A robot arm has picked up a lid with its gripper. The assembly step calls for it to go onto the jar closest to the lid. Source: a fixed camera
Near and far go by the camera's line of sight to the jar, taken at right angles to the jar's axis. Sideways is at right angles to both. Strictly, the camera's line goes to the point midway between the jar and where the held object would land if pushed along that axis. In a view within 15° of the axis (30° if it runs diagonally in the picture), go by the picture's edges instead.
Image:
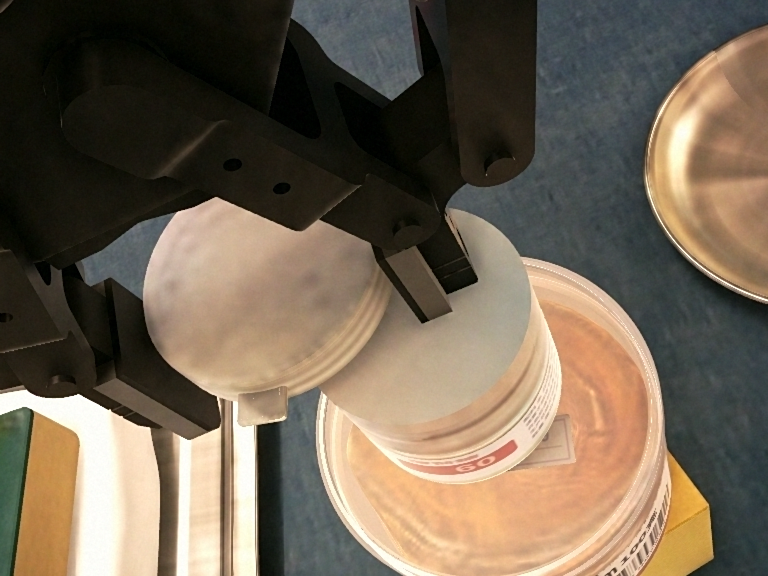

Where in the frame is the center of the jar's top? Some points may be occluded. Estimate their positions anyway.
[410, 309]
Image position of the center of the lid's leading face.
[277, 285]
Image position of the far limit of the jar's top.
[348, 234]
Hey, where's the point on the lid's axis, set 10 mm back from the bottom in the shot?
[255, 263]
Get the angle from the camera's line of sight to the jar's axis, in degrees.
31
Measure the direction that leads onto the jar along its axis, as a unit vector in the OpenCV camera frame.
[0.31, 0.45, 0.84]
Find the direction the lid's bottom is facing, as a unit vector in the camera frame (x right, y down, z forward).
[0.33, 0.45, 0.83]
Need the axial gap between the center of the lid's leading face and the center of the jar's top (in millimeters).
4
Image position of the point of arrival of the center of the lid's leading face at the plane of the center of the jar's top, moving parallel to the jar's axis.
[285, 295]
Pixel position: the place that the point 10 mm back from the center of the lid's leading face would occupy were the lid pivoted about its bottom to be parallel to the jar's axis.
[256, 262]
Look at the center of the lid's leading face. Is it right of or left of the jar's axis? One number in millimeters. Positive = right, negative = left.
-19
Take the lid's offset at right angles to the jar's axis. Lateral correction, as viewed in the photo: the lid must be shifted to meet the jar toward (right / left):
Right
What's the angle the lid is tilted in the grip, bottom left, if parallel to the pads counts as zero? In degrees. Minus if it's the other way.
0
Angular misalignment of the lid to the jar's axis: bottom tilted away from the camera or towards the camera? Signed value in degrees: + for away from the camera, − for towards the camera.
-1
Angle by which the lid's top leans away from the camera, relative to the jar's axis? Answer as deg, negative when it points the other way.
1
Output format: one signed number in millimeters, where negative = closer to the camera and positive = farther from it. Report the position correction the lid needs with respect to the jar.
-22
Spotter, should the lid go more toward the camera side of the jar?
Yes
